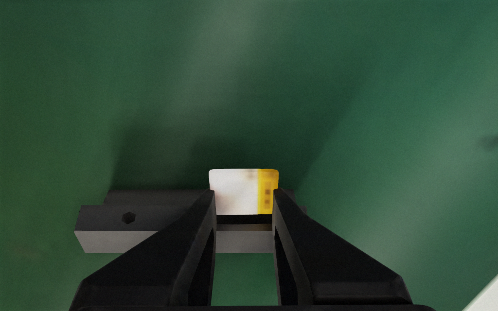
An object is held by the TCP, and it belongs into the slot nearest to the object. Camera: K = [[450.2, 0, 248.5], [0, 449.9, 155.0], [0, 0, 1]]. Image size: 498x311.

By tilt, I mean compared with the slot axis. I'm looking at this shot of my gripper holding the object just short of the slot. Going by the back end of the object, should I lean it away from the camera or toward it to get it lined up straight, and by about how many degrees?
Toward the camera, 8°
